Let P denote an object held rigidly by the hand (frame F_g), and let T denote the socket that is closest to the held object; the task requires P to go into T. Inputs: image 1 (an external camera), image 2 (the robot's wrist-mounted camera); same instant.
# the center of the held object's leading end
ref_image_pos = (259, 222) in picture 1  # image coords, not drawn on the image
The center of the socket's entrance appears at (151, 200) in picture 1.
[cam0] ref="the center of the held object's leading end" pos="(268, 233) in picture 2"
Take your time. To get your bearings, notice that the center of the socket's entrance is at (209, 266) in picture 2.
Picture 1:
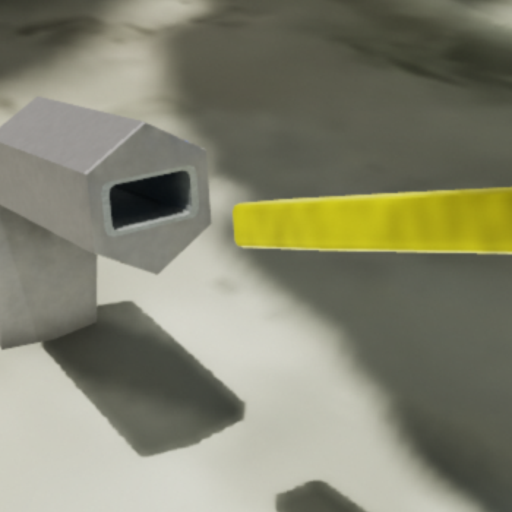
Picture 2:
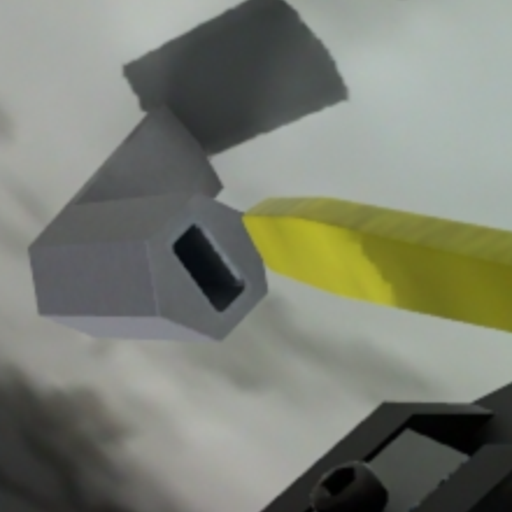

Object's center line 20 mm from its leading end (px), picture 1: (352, 221)
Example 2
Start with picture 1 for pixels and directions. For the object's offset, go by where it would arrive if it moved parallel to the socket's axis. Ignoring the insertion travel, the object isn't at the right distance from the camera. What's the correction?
Bring it closer to the camera.
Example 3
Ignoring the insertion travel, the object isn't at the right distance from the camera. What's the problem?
It's too far from the camera.
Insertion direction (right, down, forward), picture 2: [-0.47, 0.09, 0.88]
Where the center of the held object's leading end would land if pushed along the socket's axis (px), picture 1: (182, 195)
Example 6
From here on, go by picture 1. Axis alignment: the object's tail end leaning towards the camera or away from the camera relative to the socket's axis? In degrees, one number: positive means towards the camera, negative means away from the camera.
5
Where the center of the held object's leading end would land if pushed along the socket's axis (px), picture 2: (191, 238)
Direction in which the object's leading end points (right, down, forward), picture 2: [-0.30, -0.03, 0.95]
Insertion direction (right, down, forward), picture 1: [-0.52, -0.17, 0.84]
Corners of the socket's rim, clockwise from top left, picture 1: (108, 186), (189, 169), (192, 213), (113, 232)
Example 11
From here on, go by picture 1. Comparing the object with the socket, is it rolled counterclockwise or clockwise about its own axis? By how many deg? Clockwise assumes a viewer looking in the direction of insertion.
7° clockwise
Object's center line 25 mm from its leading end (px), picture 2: (348, 250)
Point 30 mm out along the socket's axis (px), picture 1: (265, 243)
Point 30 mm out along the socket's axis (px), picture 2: (323, 262)
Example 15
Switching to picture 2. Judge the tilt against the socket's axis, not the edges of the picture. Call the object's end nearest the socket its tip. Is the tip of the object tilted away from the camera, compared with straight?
Yes
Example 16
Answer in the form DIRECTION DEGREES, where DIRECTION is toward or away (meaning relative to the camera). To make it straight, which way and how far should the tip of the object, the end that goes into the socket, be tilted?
toward 10
